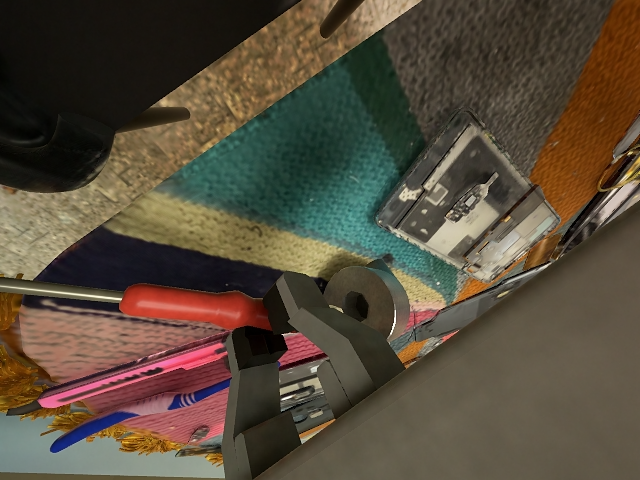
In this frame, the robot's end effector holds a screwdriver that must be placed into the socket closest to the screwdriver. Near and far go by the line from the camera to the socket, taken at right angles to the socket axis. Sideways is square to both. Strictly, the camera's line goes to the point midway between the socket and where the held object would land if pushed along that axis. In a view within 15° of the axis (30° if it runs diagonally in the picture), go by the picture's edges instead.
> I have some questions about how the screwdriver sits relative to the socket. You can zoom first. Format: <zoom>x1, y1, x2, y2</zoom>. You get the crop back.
<zoom>290, 270, 400, 380</zoom>
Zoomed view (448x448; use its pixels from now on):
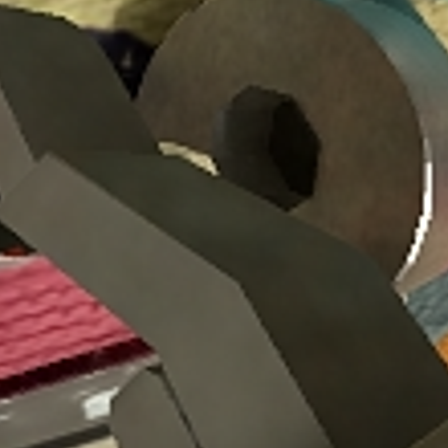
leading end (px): (182, 205)
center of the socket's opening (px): (262, 151)
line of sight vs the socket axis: 30 degrees
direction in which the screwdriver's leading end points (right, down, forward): [0.67, 0.33, 0.67]
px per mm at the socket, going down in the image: 7.2
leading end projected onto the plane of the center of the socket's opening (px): (232, 195)
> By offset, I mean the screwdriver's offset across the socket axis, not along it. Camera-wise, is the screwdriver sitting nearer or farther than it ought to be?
farther
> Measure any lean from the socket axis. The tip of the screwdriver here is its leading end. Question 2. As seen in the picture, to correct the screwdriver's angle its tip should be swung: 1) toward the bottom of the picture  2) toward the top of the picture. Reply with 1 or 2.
2
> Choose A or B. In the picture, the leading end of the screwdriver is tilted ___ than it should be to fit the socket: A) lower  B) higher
A
